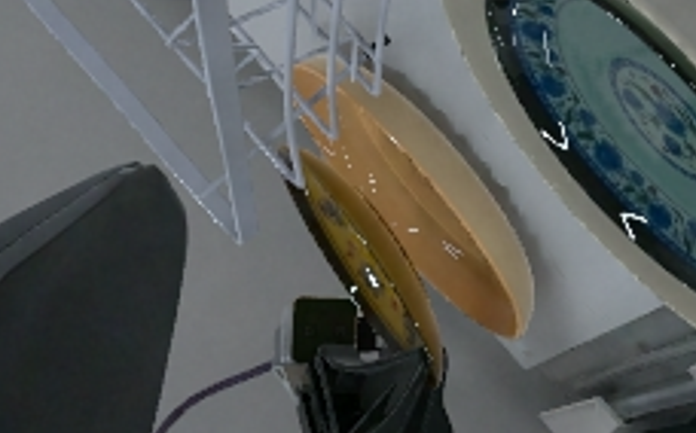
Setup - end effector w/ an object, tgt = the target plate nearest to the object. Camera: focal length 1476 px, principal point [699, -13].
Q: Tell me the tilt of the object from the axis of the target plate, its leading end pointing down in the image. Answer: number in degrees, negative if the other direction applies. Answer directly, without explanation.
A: 7

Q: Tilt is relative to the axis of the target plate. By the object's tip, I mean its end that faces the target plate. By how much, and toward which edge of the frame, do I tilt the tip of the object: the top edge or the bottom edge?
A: 7° toward the top edge

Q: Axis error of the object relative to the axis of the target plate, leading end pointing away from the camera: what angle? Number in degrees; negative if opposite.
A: 0

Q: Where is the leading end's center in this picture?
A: [386, 246]

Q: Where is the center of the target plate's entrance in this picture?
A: [400, 204]

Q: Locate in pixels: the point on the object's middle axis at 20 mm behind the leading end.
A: [354, 268]

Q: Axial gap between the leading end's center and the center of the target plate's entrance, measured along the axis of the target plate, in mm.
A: 24.8 mm

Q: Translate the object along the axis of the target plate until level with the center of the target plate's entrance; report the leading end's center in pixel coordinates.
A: [422, 216]

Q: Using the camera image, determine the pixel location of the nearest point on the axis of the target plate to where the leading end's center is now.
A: [365, 234]
